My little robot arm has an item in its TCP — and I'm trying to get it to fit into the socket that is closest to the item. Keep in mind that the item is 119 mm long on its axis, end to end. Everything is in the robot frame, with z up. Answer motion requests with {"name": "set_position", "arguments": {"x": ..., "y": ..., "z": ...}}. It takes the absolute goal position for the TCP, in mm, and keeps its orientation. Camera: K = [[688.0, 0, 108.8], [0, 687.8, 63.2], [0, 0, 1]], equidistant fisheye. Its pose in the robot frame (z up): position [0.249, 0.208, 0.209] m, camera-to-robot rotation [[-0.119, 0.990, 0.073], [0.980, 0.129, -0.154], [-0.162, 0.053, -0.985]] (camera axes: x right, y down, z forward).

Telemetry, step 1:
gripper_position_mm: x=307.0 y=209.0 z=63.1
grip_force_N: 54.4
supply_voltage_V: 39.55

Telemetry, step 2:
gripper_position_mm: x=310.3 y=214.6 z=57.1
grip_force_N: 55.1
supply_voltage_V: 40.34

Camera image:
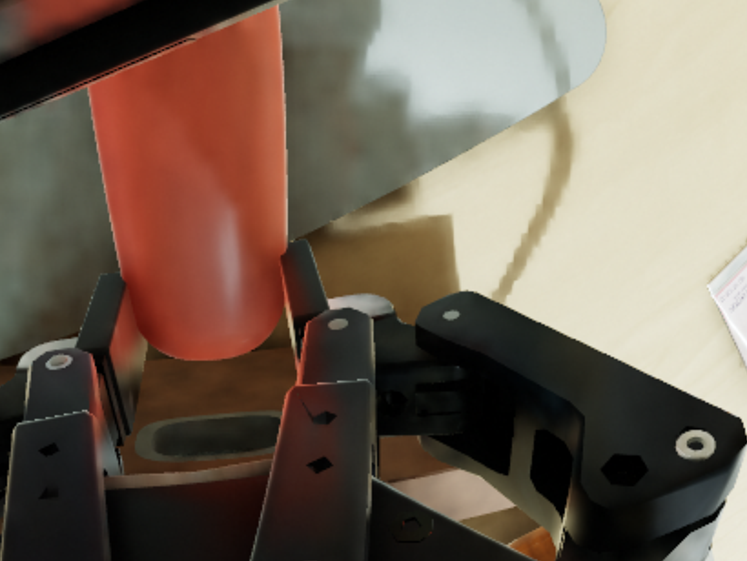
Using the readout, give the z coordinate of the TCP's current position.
57.1

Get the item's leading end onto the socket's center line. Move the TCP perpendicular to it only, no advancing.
{"name": "set_position", "arguments": {"x": 310.5, "y": 213.9, "z": 48.6}}
